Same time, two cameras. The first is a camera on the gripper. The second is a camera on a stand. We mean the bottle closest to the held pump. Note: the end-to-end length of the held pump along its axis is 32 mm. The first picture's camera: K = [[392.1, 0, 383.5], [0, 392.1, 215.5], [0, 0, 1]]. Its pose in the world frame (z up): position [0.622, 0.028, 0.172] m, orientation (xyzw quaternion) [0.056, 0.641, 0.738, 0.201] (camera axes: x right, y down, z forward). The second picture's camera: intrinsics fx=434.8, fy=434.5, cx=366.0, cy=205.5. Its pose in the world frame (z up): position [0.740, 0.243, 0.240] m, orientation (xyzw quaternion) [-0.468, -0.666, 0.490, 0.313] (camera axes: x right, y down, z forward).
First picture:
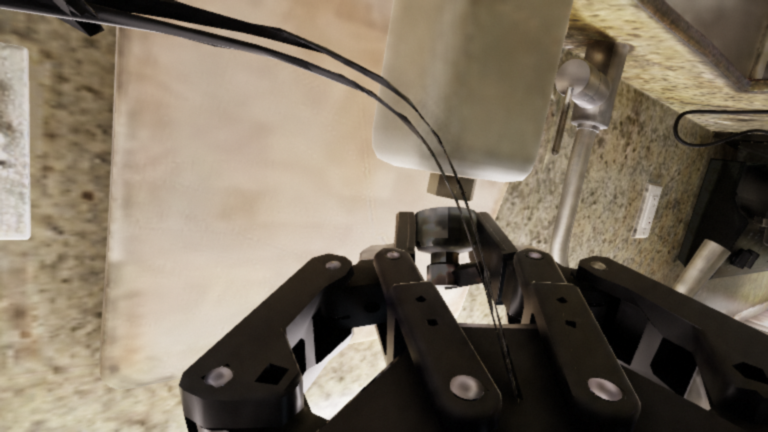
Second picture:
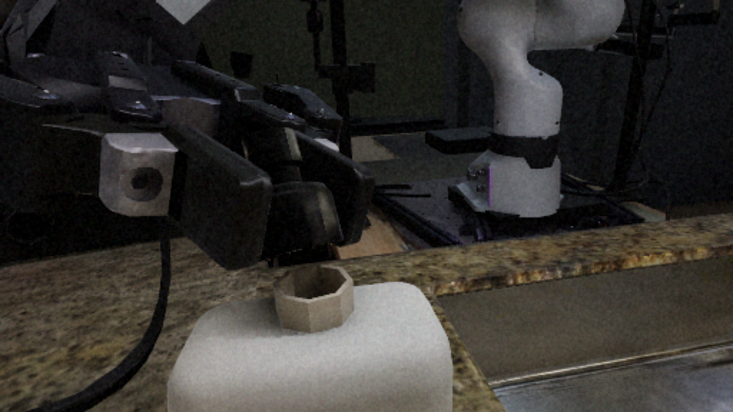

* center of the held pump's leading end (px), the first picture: x=445, y=213
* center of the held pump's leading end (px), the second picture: x=298, y=253
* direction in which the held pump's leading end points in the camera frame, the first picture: [0.05, -0.97, 0.23]
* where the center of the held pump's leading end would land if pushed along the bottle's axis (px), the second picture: x=301, y=278
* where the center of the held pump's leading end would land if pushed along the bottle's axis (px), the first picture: x=448, y=196
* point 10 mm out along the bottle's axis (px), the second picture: x=309, y=244
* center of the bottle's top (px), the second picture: x=312, y=281
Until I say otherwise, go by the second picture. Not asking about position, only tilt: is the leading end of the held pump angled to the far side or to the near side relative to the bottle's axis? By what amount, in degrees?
near side, 23°
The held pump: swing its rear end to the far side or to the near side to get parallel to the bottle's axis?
near side
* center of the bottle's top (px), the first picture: x=449, y=196
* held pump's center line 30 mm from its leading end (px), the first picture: x=444, y=286
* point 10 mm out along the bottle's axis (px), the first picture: x=444, y=219
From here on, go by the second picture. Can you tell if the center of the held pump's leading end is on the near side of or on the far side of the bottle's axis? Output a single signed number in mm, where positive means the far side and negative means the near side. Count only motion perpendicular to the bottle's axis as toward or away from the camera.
+2
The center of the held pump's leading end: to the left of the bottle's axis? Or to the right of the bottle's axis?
left
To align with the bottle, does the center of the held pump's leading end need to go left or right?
right
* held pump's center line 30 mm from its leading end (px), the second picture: x=269, y=137
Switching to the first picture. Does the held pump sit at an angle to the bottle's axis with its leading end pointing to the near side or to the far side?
far side
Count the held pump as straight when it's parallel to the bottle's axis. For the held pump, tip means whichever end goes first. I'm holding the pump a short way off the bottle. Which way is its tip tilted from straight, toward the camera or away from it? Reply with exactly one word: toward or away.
away
